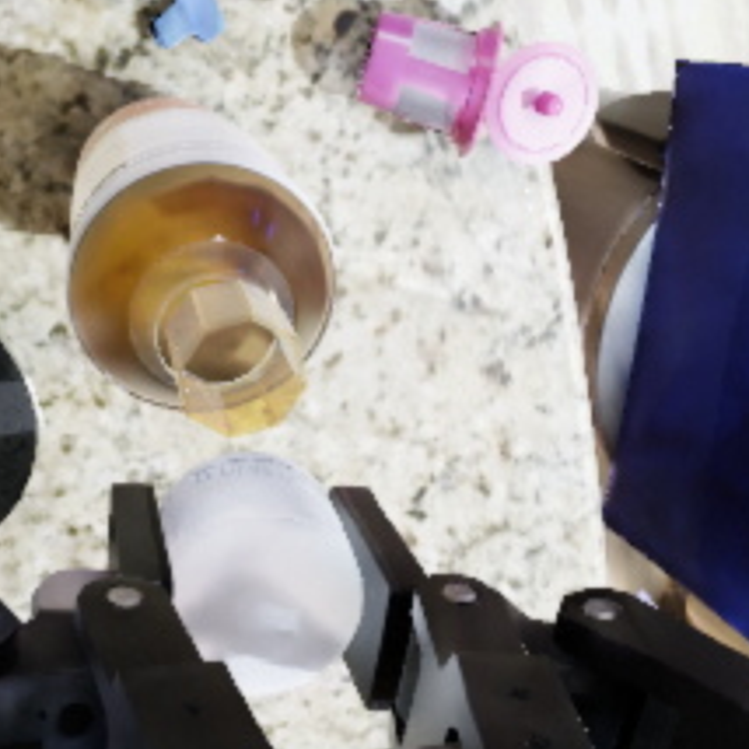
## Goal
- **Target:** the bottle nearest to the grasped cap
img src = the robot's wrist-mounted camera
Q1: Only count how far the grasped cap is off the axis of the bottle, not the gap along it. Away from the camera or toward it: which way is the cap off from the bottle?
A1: away
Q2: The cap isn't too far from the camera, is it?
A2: Yes, it is.
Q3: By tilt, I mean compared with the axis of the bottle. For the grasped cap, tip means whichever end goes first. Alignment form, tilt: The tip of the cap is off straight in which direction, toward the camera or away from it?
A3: The tip is off straight by 6° away from the camera.
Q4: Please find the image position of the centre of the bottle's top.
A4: (241, 377)
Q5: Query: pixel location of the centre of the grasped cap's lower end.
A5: (244, 538)
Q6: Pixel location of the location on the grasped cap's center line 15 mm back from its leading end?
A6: (253, 581)
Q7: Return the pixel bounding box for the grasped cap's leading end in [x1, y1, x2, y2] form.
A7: [152, 451, 336, 619]
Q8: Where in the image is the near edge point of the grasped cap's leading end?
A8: (218, 454)
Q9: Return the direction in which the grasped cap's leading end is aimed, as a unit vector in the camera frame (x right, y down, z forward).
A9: [0.02, -0.26, 0.96]
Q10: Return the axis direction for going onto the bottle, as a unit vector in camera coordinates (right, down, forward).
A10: [-0.03, -0.35, 0.94]
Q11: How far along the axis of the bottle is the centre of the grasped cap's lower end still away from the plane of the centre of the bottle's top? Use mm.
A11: 34.9 mm
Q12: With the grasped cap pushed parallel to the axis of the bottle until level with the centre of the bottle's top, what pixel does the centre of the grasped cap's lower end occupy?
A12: (220, 446)
